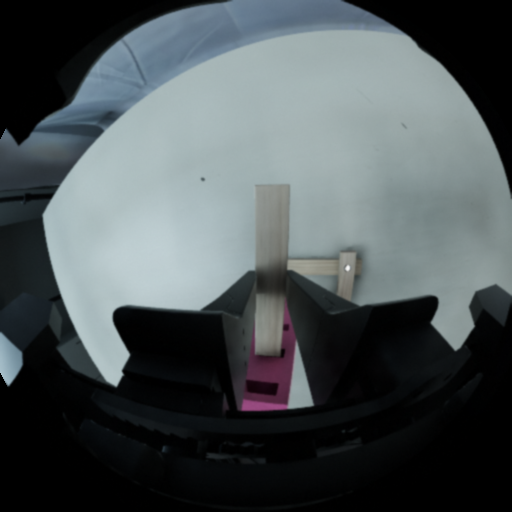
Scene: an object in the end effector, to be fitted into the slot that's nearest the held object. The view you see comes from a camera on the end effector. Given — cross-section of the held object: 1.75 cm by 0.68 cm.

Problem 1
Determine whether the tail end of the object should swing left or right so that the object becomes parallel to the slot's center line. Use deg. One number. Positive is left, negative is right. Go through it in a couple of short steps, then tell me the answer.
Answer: Leading end at (268, 353)
50 mm back along its center line: (270, 292)
If it were straight, that would be at (264, 290)
The difference has a component of 5.8 px right
At about 1.69 px/mm, that's 5.8 / 1.69 = 3.4 mm
Its tail end leans asin(3.4 / 50) = 4° that way, so its leading end points left
Answer: 4
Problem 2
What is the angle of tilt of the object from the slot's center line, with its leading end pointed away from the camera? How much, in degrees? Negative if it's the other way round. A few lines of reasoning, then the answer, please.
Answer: If it were straight, the object would be seen about 48° from end-on
It's seen about 44° from end-on
Its tail end leans 48 - 44 = 4° toward the camera, so its leading end points away from the camera
Answer: 4
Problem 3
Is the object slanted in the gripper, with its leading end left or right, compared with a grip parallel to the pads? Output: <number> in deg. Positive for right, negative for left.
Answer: 0
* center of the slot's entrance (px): (270, 352)
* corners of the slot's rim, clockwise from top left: (258, 346), (285, 348), (283, 357), (254, 355)
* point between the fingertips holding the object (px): (267, 279)
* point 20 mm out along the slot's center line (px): (269, 330)
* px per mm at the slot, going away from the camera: 0.9
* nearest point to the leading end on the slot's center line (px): (270, 351)
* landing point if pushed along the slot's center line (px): (268, 354)
